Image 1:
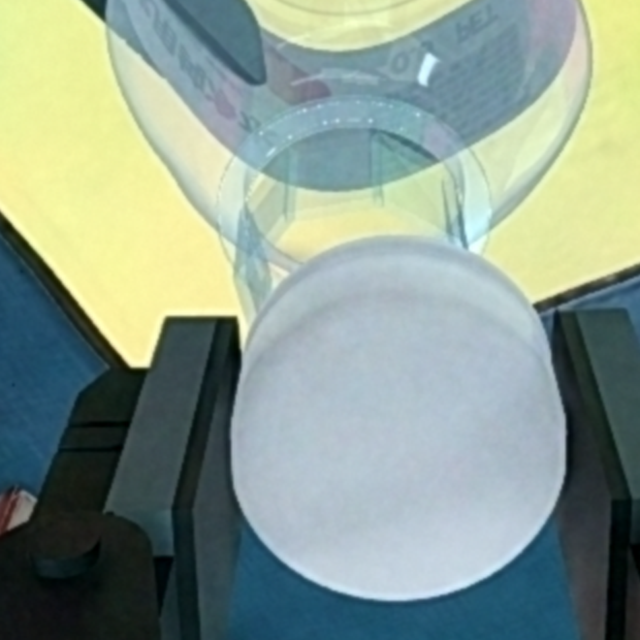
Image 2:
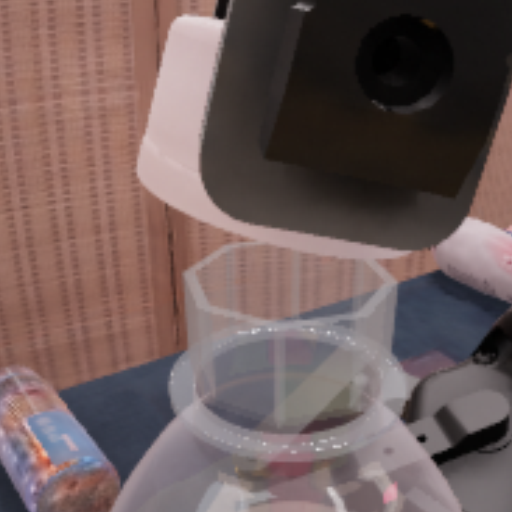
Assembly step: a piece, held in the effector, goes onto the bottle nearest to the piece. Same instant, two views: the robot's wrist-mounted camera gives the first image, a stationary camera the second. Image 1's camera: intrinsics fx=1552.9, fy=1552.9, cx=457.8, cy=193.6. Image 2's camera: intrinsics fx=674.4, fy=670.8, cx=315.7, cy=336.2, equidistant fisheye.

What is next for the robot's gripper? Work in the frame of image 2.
Tilt the piece's tail end 14° left and 2° to the near side, pivoting on its leading end. Shift the piece 1.3 mm right and 4.3 mm to the far side. Then push it straight on.
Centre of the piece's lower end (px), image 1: [396, 379]
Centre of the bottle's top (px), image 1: [356, 297]
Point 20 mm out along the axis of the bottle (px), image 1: [356, 421]
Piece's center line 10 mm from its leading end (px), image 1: [398, 424]
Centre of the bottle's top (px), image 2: [289, 275]
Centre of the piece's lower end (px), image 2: [279, 197]
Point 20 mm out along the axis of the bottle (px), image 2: [293, 115]
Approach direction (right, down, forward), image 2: [-0.03, 0.87, 0.50]
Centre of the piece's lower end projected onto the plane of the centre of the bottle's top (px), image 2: [278, 291]
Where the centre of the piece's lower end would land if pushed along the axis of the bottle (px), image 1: [394, 310]
